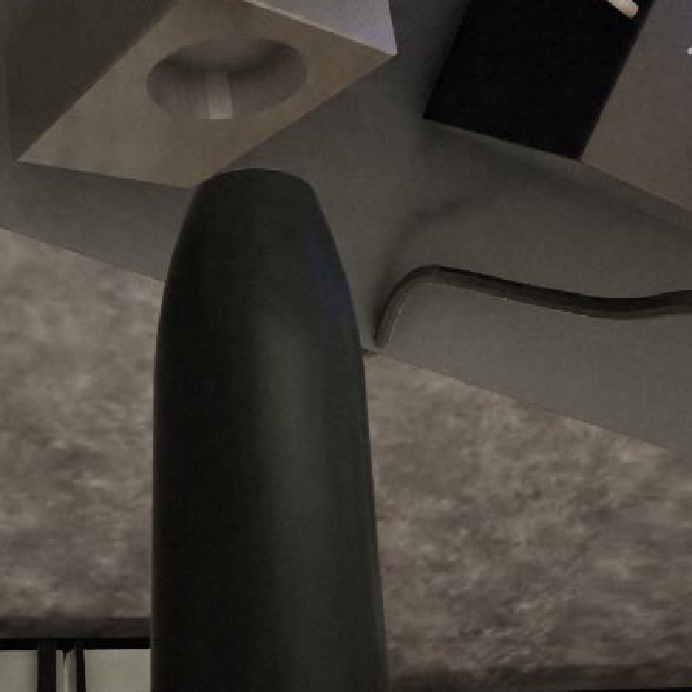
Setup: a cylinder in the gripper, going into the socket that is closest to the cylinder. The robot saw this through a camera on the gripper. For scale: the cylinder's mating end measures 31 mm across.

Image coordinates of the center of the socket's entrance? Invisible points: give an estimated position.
(227, 81)
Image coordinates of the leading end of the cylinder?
(253, 195)
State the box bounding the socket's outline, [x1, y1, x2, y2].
[146, 35, 308, 119]
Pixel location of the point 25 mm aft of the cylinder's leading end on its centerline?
(257, 312)
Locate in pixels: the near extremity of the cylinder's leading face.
(249, 162)
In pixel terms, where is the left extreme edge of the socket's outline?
(146, 91)
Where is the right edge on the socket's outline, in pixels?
(308, 71)
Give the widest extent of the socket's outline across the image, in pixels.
163
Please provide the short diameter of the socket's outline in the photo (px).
82
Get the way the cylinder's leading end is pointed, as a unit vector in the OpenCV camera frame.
[-0.05, -0.95, 0.32]
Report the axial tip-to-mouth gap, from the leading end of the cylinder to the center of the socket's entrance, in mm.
25.5
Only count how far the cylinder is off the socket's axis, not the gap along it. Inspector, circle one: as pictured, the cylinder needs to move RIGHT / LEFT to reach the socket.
Left
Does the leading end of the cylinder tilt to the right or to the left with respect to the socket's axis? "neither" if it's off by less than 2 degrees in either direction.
Right
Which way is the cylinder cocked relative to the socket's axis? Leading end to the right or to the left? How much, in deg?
5 degrees right
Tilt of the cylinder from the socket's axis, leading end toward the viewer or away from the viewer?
Away
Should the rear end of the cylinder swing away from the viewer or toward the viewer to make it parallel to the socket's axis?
Away
